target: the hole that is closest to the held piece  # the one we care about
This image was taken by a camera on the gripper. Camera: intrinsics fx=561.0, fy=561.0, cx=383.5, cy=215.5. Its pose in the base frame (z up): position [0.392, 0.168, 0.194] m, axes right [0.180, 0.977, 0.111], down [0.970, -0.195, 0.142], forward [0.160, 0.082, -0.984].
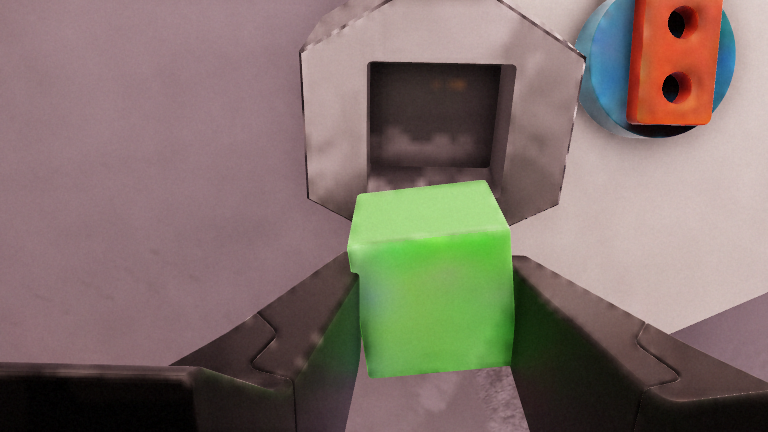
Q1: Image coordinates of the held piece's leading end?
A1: [427, 244]
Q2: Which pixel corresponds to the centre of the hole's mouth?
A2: [437, 133]
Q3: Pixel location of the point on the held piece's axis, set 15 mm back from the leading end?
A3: [431, 276]
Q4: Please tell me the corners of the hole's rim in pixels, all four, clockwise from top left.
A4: [366, 61], [517, 64], [500, 198], [366, 195]
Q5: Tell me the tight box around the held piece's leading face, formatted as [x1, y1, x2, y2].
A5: [356, 178, 493, 305]
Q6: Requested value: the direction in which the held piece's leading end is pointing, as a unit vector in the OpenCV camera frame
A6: [0.02, -0.36, 0.93]
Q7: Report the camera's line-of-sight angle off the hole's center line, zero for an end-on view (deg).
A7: 21
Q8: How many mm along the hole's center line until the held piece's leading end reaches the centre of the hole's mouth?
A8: 8.3 mm
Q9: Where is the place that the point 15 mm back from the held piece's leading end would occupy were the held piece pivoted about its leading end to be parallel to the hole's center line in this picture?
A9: [430, 285]
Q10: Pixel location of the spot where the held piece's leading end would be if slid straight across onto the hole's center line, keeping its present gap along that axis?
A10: [439, 148]
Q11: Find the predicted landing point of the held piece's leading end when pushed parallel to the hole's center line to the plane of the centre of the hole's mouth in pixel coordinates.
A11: [425, 225]
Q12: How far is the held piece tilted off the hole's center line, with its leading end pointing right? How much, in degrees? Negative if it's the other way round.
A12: -1
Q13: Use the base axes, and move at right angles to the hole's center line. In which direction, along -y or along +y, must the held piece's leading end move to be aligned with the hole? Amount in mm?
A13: 4.5 mm +y
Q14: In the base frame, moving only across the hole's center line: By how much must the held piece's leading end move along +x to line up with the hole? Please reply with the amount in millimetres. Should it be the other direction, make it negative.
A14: -20.4
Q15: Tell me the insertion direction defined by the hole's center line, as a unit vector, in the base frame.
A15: [-0.33, 0.19, -0.93]
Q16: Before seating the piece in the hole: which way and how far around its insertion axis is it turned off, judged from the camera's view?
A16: counterclockwise 8°
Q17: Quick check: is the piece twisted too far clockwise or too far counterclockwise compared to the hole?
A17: counterclockwise
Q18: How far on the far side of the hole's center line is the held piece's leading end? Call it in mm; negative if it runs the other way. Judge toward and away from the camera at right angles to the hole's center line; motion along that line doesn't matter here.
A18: 21.9
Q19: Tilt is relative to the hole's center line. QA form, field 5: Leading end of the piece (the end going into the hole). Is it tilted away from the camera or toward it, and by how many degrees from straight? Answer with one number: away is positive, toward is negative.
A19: 8°
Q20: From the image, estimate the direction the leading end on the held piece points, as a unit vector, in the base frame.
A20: [-0.19, 0.17, -0.97]
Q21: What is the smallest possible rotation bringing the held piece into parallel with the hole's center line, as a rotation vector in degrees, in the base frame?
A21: [2, 8, 1]
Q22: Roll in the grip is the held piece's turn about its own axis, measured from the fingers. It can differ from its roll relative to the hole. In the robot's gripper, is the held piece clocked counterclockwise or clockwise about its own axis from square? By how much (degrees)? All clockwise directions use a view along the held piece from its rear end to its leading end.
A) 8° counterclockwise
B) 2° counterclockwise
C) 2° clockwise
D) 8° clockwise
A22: A
